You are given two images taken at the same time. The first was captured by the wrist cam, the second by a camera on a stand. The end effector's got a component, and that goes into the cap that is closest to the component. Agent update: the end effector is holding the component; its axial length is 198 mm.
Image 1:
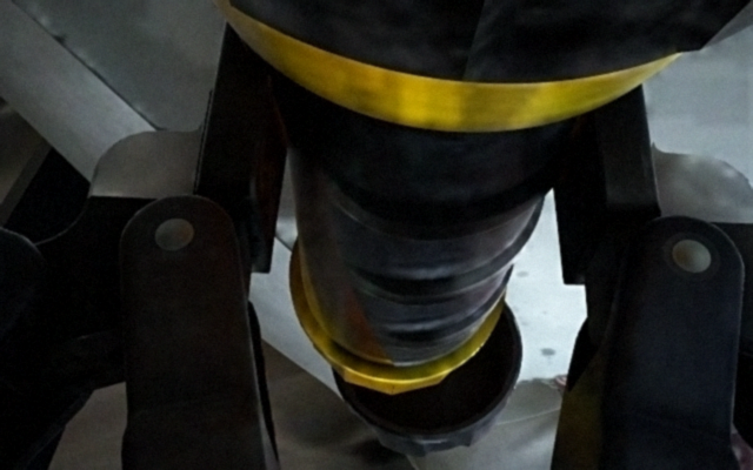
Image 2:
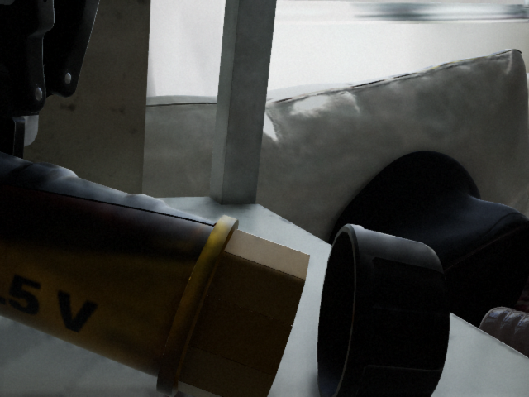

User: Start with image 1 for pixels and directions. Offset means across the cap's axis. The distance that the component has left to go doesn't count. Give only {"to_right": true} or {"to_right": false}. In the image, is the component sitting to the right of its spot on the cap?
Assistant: {"to_right": false}
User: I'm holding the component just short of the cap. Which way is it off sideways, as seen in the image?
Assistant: Left.
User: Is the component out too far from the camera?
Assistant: Yes
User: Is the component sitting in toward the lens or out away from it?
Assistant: out
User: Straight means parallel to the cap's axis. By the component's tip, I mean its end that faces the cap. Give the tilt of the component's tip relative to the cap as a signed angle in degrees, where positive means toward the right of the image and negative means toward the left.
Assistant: -5°
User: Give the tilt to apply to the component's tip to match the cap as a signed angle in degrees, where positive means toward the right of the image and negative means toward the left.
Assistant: +5°
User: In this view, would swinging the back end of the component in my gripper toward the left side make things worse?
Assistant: No
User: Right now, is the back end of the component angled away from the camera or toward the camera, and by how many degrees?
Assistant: Toward the camera, 10 degrees
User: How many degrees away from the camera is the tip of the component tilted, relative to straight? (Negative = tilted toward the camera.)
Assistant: 10°
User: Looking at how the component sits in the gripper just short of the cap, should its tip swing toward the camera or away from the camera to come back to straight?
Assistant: Its tip should swing 10° toward the camera.
